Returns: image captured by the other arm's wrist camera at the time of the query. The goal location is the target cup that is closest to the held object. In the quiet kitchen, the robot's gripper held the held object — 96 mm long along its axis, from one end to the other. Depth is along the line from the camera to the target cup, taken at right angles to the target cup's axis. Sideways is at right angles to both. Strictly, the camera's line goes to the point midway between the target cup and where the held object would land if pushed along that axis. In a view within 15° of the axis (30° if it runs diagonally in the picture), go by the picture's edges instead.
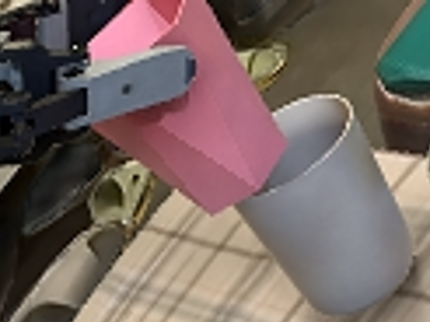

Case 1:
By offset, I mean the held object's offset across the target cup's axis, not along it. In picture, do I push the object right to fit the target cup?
Yes
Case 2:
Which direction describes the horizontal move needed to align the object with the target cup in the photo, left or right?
Right
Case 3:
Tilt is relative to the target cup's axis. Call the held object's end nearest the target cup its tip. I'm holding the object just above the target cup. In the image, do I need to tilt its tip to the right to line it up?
No
